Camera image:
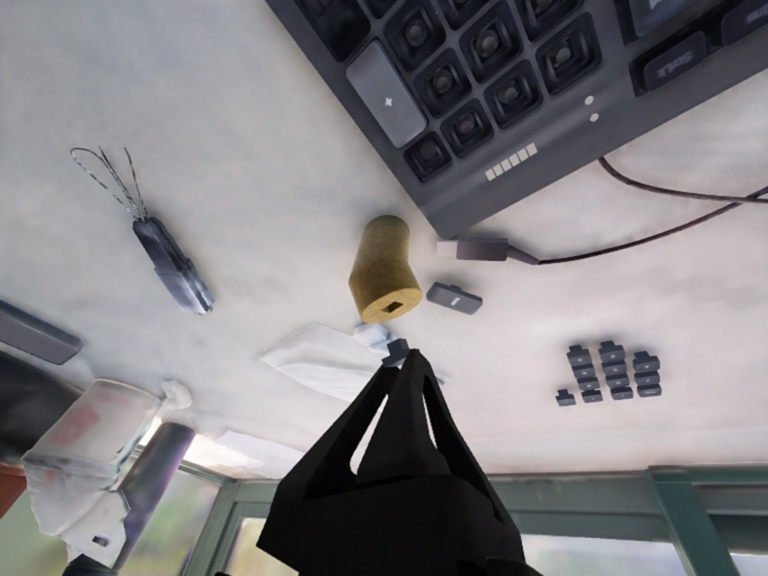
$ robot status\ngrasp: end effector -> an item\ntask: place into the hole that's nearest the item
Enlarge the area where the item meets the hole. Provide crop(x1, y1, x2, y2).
crop(340, 290, 440, 390)
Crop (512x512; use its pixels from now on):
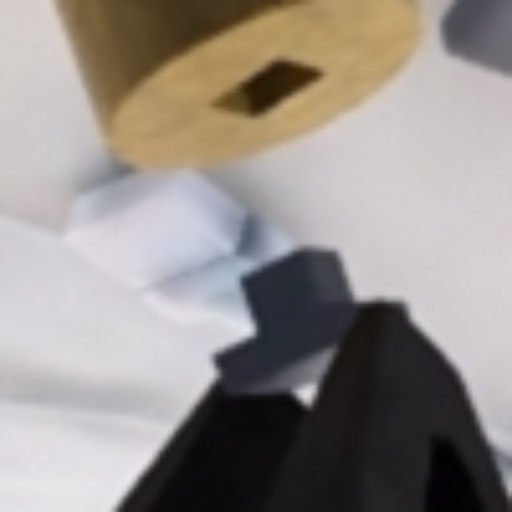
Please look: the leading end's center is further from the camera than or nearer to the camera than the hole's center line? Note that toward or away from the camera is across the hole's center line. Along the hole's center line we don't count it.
further
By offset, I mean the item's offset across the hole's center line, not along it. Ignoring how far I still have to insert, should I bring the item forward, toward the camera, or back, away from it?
I should bring it forward.
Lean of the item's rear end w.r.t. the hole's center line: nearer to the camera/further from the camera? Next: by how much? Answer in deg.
3° further
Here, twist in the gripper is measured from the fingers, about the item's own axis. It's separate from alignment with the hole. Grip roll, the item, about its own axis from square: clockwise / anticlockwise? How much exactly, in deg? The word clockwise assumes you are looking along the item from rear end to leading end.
Can't tell exactly from this view: somewhere between 16° clockwise and 14° anticlockwise. A closer look or another angle would help.
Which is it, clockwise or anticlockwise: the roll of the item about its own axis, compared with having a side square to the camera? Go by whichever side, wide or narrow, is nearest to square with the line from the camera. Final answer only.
anticlockwise
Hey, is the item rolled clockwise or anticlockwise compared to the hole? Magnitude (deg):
Hard to tell from this view: probably between 10° clockwise and 21° anticlockwise. I'd look again from closer, or from another side.
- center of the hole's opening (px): (268, 89)
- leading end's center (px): (288, 263)
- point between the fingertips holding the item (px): (342, 364)
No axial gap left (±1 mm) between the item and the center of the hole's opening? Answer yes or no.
no
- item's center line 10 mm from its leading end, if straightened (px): (323, 351)
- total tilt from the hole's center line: 5°
